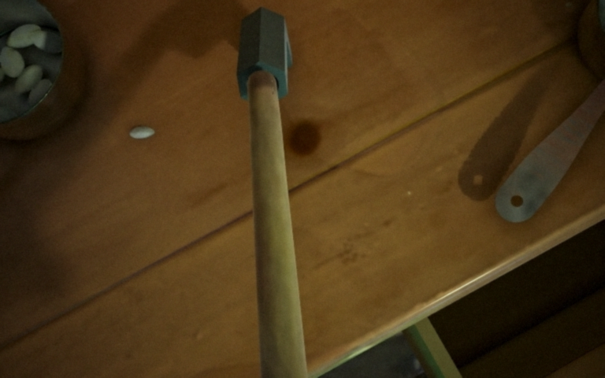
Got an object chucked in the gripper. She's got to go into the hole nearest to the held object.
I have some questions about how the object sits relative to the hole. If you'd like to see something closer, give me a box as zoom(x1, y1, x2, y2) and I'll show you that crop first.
zoom(210, 30, 320, 140)
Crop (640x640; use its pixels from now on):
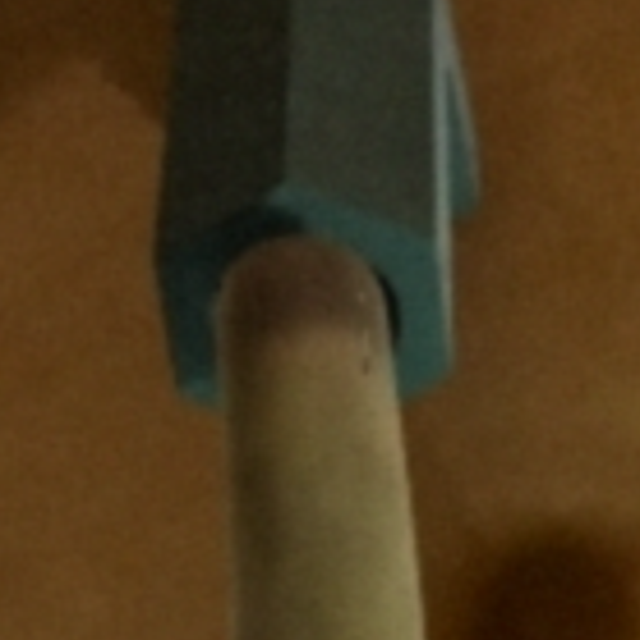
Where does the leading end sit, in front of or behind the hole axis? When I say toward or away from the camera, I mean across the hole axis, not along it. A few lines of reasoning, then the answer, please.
Leading end at [298, 283], hole at [304, 320]
Gap along the axis ≈ 5.4 mm
Pushed straight in, it lands at [299, 240]
Its miss has a component of 79.4 px toward the viewer
Scale that way ≈ 12.05 px/mm
Offset = 79.4 / 12.05 = 6.6 mm
Final answer: in front
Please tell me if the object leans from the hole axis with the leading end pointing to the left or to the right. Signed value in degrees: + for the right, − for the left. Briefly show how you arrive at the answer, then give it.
Leading end at [298, 283]
20 mm back along its center line: [312, 470]
If it were straight, that would be at [291, 456]
The difference has a component of 21.5 px to the right
At about 15.61 px/mm, that's 21.5 / 15.61 = 1.4 mm
Its rear end leans asin(1.4 / 20) = 4° that way, so its leading end points to the left
Final answer: -4
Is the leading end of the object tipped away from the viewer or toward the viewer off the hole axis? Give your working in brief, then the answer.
If it were straight, the object would be seen about 33° from end-on
It's seen about 36° from end-on
Its rear end leans 36 - 33 = 3° away from the viewer, so its leading end points toward the viewer
Final answer: toward
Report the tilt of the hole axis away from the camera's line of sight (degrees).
34 deg
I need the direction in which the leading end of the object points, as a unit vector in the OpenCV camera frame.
[-0.10, -0.73, 0.67]
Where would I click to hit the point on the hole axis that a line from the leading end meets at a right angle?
[303, 364]
